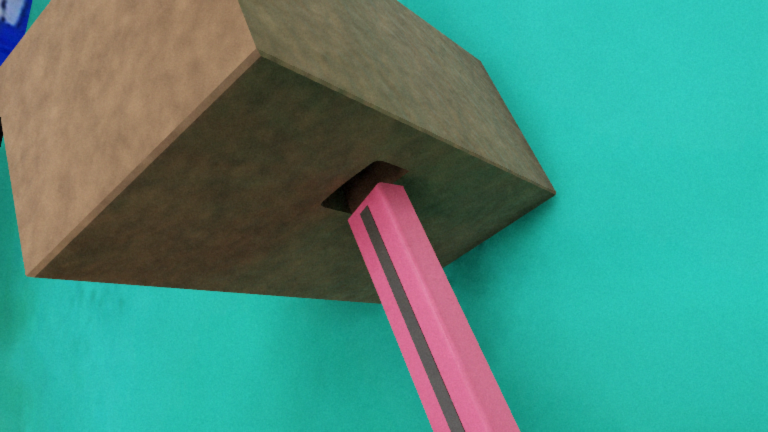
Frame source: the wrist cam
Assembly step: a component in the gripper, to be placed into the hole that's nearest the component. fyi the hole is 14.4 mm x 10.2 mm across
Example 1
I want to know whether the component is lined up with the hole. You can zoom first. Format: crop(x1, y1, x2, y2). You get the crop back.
crop(230, 130, 500, 400)
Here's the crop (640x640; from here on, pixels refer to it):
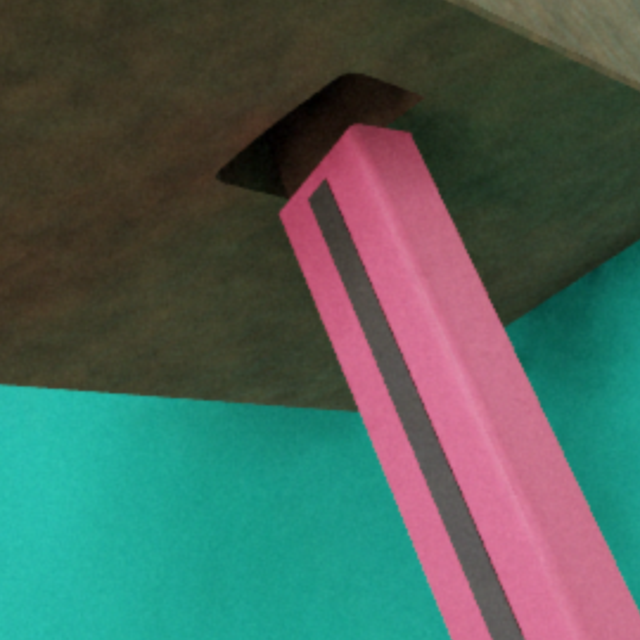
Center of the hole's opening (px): (316, 137)
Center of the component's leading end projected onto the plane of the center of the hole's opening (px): (328, 142)
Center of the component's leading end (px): (341, 172)
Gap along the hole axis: 3 mm
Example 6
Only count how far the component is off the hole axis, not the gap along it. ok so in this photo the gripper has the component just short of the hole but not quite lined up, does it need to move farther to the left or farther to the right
farther to the left
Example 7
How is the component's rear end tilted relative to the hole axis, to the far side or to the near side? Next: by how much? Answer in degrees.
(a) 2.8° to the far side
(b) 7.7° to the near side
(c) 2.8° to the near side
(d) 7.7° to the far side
b
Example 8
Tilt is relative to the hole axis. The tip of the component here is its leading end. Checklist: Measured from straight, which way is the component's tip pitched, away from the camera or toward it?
The tip is pitched 7.7° away from the camera.
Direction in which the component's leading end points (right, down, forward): [-0.34, -0.77, 0.54]
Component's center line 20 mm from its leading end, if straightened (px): (443, 410)
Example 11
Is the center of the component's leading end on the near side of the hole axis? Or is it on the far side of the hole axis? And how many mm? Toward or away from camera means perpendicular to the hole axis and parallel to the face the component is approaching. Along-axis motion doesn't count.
2 mm to the far side
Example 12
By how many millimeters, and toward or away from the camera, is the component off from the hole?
2 mm away from the camera.
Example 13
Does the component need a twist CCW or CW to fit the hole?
It needs a 13.5° twist CW.
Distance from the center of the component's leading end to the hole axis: 2 mm
